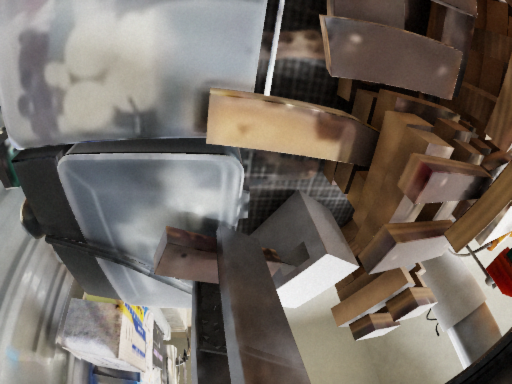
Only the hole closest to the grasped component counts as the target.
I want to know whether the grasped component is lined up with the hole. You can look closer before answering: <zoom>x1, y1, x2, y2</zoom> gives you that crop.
<zoom>150, 130, 360, 340</zoom>
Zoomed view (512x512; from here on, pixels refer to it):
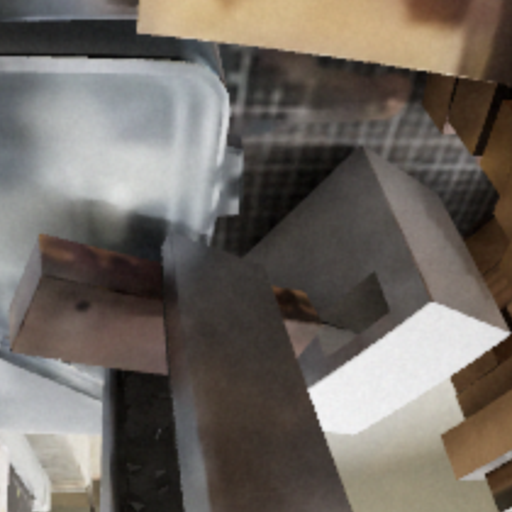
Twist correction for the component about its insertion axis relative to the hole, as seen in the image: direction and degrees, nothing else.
clockwise 11°
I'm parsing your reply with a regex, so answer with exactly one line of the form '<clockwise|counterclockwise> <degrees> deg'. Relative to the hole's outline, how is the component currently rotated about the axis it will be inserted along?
counterclockwise 11 deg
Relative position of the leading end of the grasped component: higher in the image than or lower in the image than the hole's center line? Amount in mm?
lower, 10.3 mm
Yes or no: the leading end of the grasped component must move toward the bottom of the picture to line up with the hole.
no
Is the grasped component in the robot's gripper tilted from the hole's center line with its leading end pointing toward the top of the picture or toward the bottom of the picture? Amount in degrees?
up, 8°
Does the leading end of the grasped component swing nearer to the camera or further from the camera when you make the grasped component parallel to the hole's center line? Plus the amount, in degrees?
nearer, 1°
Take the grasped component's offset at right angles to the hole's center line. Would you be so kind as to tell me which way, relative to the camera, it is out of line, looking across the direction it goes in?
Away from the camera
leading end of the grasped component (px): (290, 338)
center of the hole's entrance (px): (349, 315)
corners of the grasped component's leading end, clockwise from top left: (304, 290), (325, 325), (275, 384), (259, 349)
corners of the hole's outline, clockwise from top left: (313, 319), (374, 270), (390, 311), (324, 359)
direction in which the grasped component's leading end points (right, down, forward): [0.79, 0.29, 0.54]
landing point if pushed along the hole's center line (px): (328, 349)
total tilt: 8°
